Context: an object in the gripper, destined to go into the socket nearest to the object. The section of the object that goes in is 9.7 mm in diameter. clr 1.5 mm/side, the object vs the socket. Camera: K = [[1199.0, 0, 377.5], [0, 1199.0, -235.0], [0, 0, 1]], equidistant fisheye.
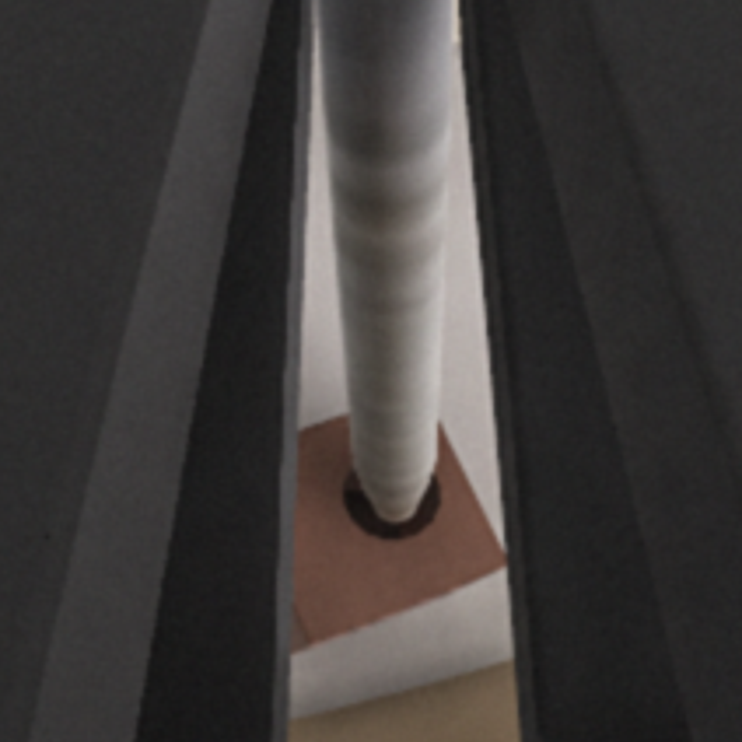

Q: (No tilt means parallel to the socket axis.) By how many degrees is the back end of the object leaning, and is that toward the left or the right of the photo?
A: 10°, toward the left.
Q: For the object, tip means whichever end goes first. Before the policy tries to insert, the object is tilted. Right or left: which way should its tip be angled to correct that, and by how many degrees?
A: Left, 10 degrees
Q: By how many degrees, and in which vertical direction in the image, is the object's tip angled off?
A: 11° down
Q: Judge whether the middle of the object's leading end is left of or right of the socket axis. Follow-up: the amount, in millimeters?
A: Right, 0.1 mm
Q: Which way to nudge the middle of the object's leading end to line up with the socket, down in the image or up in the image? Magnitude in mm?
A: Up, 1.9 mm
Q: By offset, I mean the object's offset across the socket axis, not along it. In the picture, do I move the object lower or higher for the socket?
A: Move it higher in the picture.
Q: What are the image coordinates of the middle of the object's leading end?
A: [395, 505]
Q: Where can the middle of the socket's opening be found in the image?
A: [392, 494]
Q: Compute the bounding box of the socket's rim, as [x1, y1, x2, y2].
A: [343, 448, 440, 539]
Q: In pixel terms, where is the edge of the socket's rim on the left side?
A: [342, 492]
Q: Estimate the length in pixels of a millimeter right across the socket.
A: 7.6
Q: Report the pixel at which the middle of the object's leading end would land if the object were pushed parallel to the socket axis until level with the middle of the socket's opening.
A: [393, 507]
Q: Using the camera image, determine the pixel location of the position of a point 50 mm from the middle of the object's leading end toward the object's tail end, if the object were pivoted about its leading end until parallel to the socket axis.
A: [492, 408]
